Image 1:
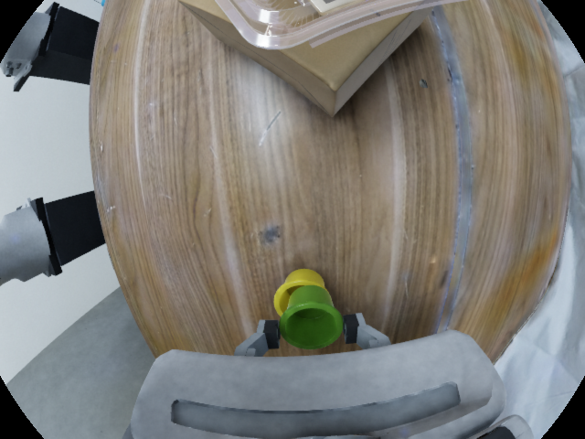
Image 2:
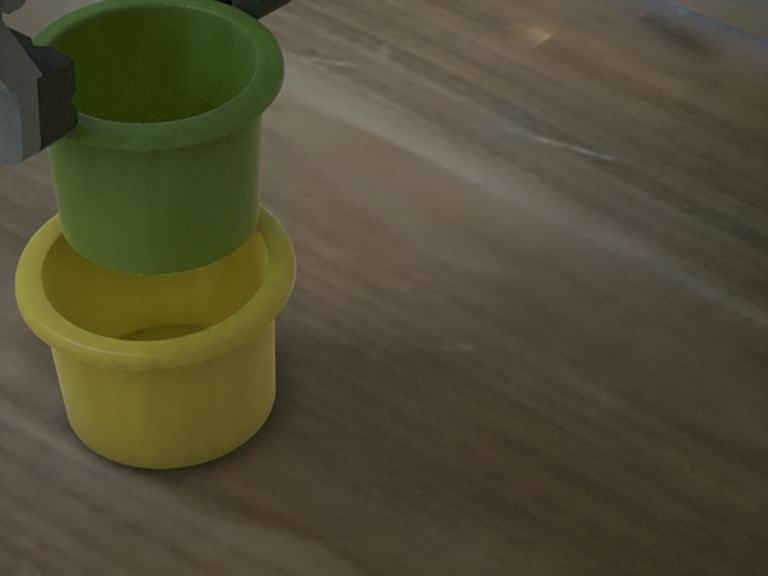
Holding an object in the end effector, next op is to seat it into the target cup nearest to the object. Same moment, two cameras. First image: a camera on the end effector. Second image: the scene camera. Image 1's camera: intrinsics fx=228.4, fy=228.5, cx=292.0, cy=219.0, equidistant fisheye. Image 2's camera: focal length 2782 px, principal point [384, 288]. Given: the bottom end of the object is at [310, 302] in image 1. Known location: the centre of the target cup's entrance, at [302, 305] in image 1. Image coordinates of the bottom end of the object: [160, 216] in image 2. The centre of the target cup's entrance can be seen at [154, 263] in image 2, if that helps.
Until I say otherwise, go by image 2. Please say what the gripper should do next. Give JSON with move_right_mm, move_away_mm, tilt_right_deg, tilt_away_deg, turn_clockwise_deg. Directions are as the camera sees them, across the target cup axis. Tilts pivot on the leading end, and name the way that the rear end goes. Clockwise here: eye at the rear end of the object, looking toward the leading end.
{"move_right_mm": -2.2, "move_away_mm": -9.5, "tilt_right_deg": -2, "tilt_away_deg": -3, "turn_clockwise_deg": 0}
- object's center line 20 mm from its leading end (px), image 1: [310, 316]
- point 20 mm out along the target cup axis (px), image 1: [300, 318]
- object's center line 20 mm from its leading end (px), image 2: [154, 132]
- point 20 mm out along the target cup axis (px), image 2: [144, 183]
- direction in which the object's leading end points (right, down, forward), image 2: [0.01, 0.79, 0.61]
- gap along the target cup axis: 4.0 mm
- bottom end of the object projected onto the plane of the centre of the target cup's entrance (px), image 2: [161, 232]
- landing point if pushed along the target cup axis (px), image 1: [310, 300]
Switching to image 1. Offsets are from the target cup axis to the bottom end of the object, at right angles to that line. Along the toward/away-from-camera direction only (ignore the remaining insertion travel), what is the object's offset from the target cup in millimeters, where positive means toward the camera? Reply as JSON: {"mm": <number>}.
{"mm": 6.6}
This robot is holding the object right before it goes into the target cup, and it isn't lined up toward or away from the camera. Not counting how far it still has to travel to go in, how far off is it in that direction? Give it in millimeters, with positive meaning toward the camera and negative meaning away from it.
+6.6 mm
